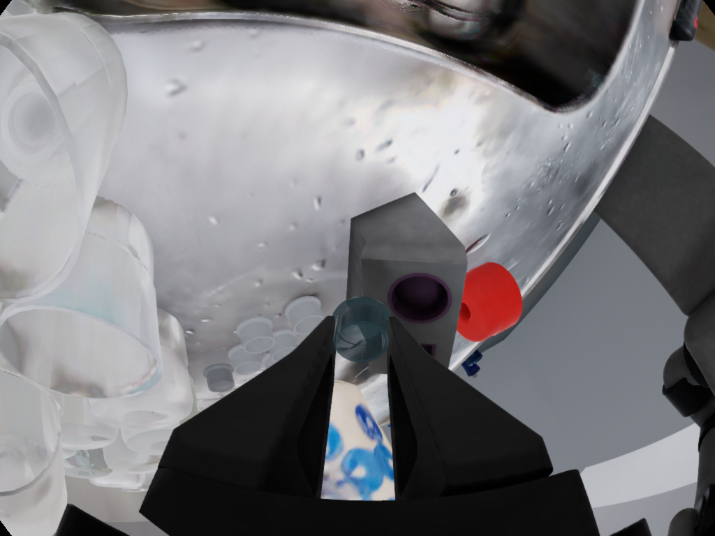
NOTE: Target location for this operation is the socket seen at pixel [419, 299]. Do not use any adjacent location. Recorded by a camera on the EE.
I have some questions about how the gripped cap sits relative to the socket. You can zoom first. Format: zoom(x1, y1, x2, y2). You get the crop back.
zoom(230, 180, 470, 420)
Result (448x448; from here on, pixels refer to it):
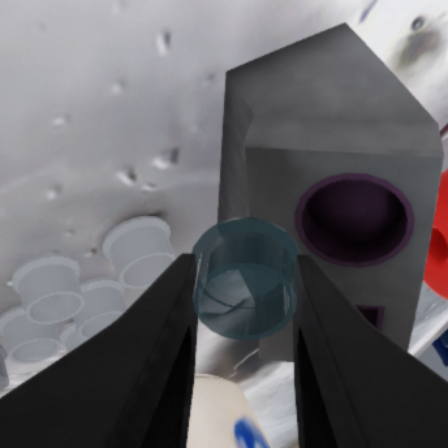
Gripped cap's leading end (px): [246, 262]
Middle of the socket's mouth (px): [354, 223]
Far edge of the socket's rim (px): [344, 261]
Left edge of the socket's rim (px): [301, 213]
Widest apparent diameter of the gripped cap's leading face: 112 px
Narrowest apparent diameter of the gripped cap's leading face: 89 px
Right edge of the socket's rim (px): [406, 232]
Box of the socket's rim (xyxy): [301, 179, 407, 262]
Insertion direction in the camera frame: [0.21, -0.54, 0.82]
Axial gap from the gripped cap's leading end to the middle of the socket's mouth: 17.3 mm
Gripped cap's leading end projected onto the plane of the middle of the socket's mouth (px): [261, 211]

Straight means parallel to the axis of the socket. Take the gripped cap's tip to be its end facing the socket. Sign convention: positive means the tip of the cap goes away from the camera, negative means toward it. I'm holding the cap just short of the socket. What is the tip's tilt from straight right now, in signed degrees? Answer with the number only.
8

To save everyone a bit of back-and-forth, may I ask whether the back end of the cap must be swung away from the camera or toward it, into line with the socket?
Away

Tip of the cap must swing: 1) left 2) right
2

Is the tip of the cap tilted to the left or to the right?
The tip is tilted to the left.
